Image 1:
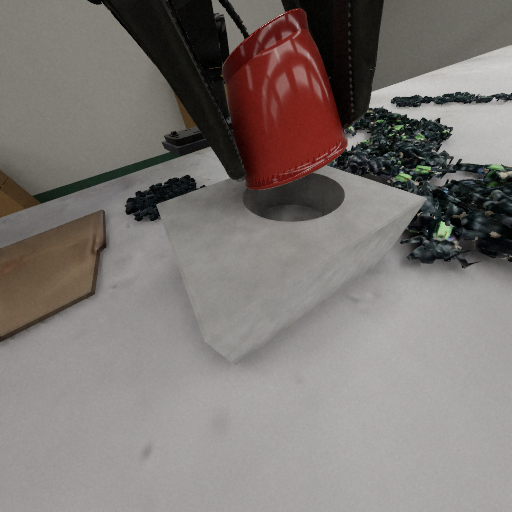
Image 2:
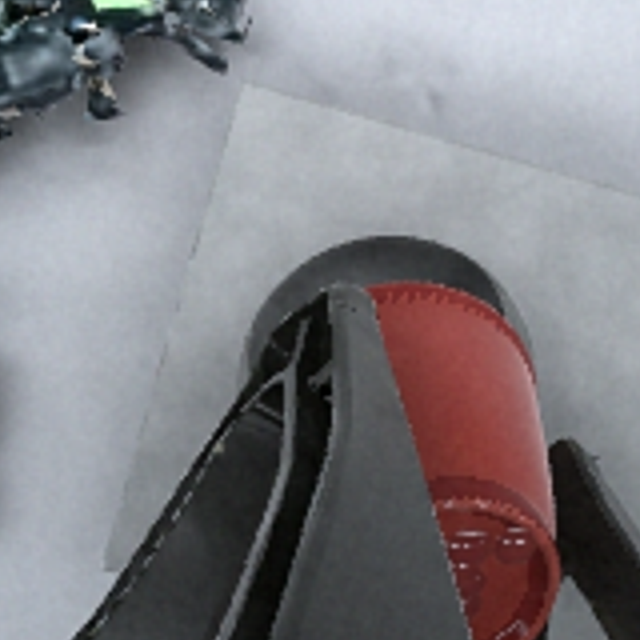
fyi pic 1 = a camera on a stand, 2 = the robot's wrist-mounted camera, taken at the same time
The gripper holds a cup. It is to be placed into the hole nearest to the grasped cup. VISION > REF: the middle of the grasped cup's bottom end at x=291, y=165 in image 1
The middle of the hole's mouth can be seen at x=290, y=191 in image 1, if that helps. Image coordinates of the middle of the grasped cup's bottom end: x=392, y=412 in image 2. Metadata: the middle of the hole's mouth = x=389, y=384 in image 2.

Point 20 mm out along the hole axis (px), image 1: x=293, y=136
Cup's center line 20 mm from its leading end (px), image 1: x=274, y=100
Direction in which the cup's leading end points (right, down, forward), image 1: [0.40, 0.71, 0.58]
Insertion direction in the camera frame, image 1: [0.11, 0.66, 0.74]
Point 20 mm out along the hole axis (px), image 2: x=400, y=430
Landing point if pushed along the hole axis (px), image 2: x=387, y=390
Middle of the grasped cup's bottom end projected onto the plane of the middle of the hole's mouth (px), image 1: x=289, y=191
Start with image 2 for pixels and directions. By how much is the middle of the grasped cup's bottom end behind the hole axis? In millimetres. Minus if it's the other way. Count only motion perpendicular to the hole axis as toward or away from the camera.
0.7
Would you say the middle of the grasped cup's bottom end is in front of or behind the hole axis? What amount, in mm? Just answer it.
0.7 mm behind
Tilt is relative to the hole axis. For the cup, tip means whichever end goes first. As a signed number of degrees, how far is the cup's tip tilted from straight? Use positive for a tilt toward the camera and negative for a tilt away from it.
+19°
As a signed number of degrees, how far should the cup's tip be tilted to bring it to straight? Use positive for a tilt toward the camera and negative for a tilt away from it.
-19°
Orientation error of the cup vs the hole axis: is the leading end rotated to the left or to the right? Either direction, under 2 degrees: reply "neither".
neither
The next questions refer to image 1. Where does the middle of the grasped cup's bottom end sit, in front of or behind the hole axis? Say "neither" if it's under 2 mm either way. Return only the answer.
neither
